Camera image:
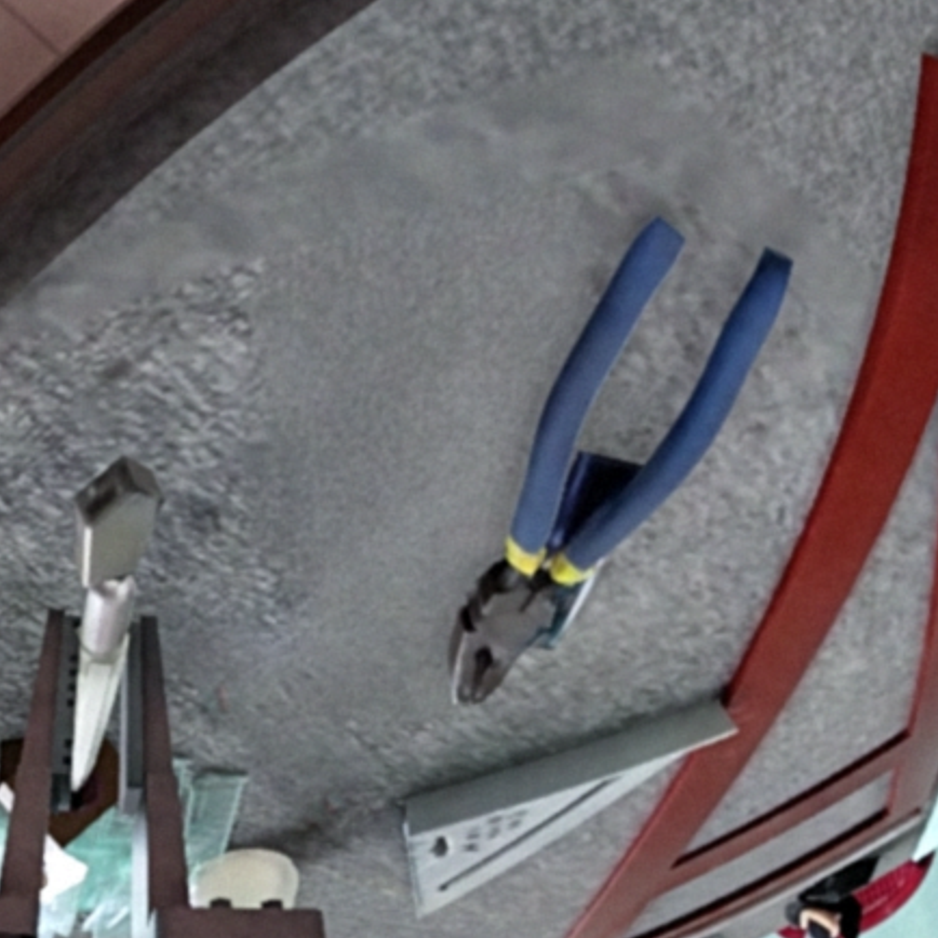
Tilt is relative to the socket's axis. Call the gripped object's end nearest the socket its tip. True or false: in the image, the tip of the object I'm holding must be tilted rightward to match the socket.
False
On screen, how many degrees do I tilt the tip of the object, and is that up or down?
9°, up
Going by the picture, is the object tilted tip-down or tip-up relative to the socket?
tip-down
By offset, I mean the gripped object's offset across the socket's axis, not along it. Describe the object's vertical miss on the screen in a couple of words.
Too far up
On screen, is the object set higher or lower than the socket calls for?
higher
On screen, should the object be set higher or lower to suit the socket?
lower
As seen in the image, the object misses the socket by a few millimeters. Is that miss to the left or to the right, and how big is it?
To the left, 1.4 mm
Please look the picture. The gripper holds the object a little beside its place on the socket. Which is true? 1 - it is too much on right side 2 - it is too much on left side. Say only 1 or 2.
2
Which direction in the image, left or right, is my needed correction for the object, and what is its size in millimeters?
Right, 1.4 mm
